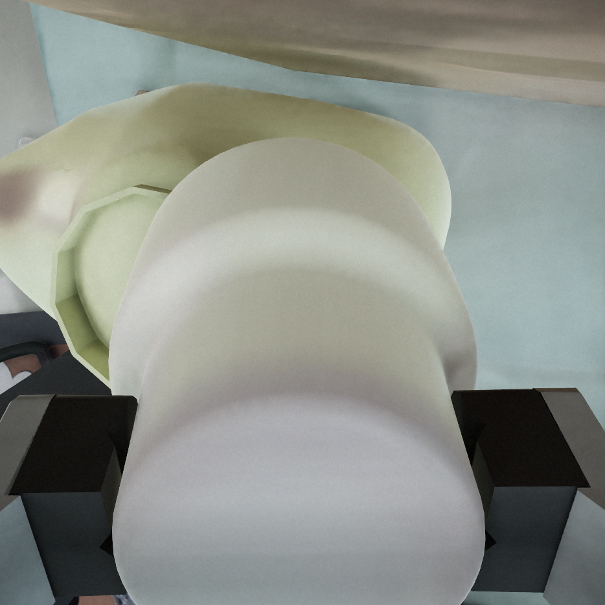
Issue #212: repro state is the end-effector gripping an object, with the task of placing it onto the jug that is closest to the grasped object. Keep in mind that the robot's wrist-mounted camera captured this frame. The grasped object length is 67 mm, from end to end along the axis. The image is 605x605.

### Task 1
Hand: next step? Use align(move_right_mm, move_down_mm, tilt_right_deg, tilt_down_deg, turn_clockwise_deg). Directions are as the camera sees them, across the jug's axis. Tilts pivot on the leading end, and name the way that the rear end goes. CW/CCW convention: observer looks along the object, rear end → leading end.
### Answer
align(-34.2, 9.1, -13, -10, 0)

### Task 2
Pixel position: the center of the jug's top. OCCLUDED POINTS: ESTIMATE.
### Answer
[149, 300]

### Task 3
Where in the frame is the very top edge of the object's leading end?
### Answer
[290, 135]

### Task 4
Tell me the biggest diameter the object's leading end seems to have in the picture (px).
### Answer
291

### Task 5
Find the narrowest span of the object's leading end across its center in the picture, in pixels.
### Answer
262

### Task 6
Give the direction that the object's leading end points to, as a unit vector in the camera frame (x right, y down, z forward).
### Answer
[0.01, -0.42, 0.91]

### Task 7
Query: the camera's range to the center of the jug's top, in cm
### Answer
14.7 cm

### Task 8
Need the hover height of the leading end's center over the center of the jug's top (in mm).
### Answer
8.5

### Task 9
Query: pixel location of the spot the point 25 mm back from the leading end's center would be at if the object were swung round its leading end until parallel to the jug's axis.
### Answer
[255, 319]

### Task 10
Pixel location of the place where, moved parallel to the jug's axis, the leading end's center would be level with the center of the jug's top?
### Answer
[297, 270]

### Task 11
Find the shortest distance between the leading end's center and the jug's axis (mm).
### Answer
35.4
